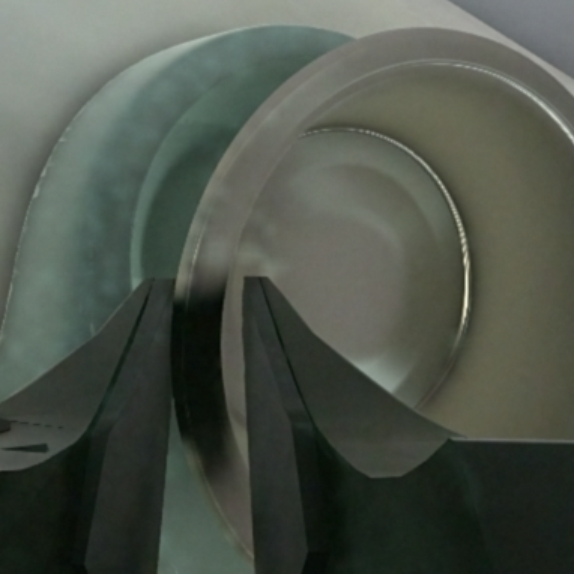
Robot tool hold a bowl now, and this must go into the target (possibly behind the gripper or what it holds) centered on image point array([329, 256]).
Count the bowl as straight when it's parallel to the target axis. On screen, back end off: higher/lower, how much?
Lower, 7°
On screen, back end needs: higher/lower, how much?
Higher, 7°
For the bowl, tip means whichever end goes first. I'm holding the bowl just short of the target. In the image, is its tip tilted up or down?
Up
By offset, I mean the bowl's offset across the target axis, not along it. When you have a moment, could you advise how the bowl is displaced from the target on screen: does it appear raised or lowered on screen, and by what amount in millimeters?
Lowered, 9 mm
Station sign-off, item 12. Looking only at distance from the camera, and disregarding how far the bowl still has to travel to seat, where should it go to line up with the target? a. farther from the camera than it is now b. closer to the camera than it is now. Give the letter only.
a
